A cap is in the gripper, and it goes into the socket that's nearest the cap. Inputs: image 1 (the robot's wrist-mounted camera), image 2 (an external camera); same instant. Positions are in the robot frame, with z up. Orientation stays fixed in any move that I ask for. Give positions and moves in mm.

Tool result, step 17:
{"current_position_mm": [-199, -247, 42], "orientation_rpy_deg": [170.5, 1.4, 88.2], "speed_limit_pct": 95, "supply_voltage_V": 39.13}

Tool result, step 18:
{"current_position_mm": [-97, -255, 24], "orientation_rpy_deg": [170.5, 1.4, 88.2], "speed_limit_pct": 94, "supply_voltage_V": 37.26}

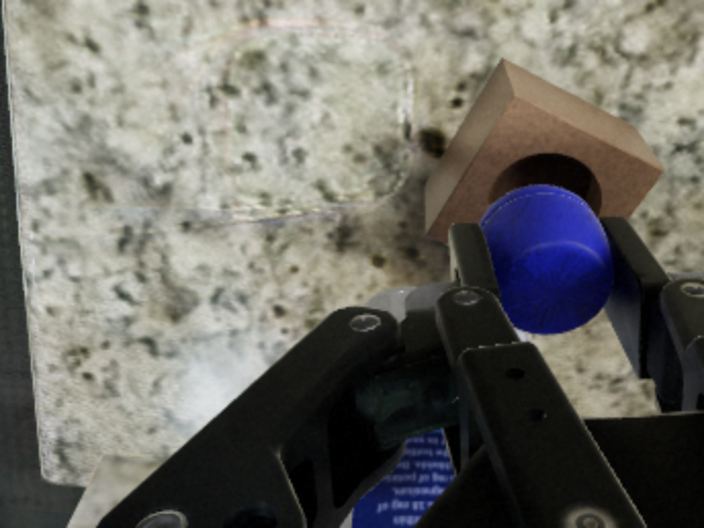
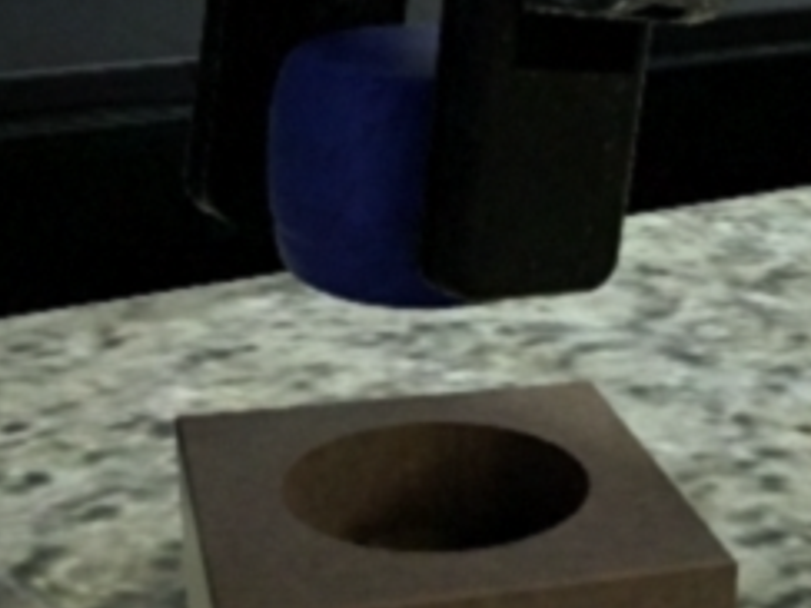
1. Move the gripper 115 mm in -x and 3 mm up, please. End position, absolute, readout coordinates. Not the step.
[-212, -255, 27]

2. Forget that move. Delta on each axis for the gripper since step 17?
[102, -8, -18]
